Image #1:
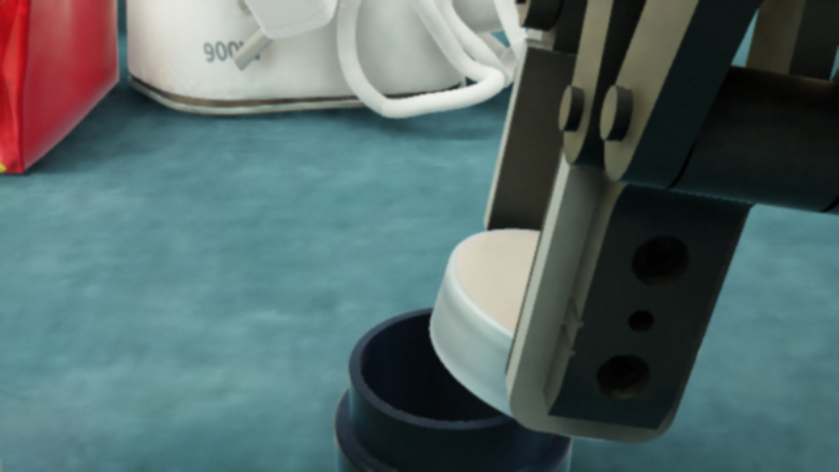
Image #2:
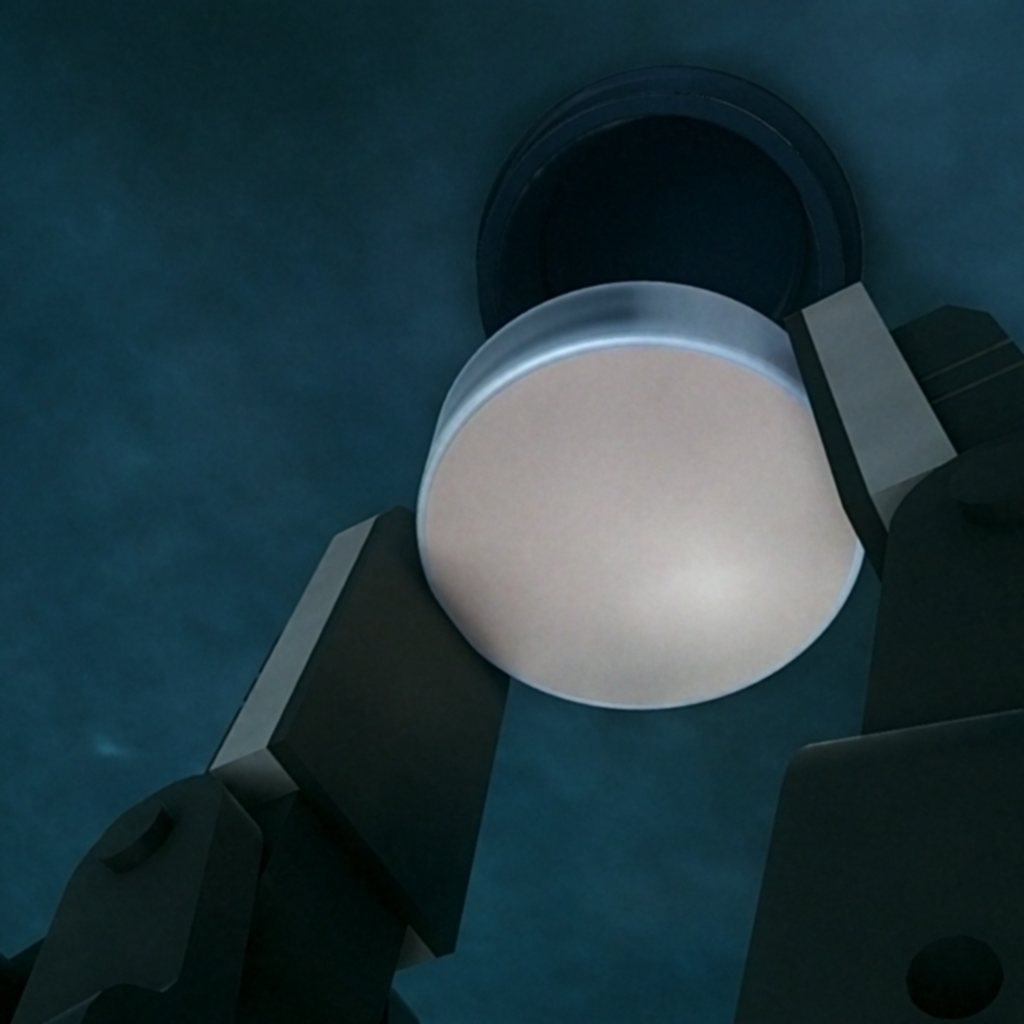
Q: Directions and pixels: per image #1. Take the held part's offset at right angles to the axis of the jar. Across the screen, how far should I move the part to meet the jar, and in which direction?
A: 15.7 mm to the left
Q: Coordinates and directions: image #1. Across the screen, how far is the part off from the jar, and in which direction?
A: 15.7 mm to the right
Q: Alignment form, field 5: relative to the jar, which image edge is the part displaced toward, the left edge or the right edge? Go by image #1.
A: Right edge
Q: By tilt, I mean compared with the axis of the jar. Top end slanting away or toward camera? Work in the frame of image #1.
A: away
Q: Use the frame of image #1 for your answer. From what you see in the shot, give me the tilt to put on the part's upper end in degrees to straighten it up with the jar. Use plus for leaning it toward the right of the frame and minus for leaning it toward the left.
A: -14°
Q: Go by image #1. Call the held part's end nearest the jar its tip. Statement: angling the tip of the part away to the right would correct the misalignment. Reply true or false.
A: true
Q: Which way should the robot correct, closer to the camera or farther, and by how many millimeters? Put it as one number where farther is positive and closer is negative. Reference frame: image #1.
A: +7.2 mm
